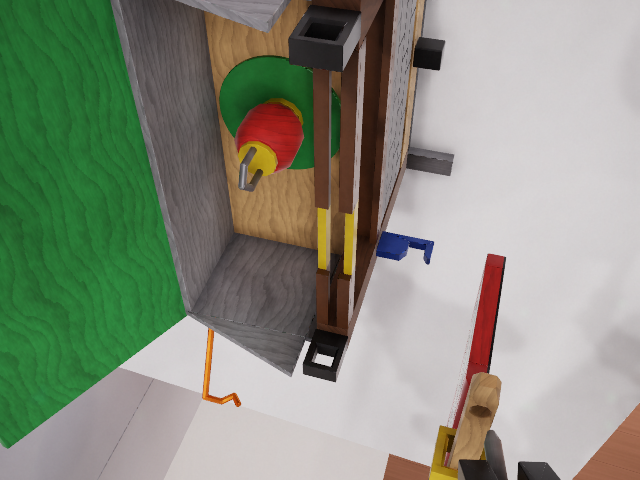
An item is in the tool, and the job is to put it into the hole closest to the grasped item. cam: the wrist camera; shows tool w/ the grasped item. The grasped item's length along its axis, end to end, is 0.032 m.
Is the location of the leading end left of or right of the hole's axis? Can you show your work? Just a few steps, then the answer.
Leading end at [490, 430], hole at [480, 411]
Gap along the axis ≈ 3.3 mm
Pushed straight in, it lands at [491, 421]
Its miss has a component of 12.4 px right
Scale that way ≈ 3.35 px/mm
Offset = 12.4 / 3.35 = 3.7 mm
Answer: Right
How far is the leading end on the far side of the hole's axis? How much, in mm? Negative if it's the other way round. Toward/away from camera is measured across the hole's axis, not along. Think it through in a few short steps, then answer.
Leading end at [490, 430], hole at [480, 411]
Gap along the axis ≈ 3.3 mm
Pushed straight in, it lands at [491, 421]
Its miss has a component of 7.3 px away from the camera
Scale that way ≈ 1.72 px/mm
Offset = 7.3 / 1.72 = 4.2 mm
Answer: 4.2
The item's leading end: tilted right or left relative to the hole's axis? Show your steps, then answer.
Leading end at [490, 430]
10 mm back along its center line: [495, 461]
If it were straight, that would be at [486, 460]
The difference has a component of 8.8 px right
At about 3.5 px/mm, that's 8.8 / 3.5 = 2.5 mm
Its tail end leans asin(2.5 / 10) = 14° that way, so its leading end points left
Answer: Left
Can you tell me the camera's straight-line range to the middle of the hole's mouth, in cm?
21.9 cm
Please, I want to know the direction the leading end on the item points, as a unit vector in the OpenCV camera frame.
[0.04, -0.70, 0.71]
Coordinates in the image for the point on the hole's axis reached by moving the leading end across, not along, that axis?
[479, 421]
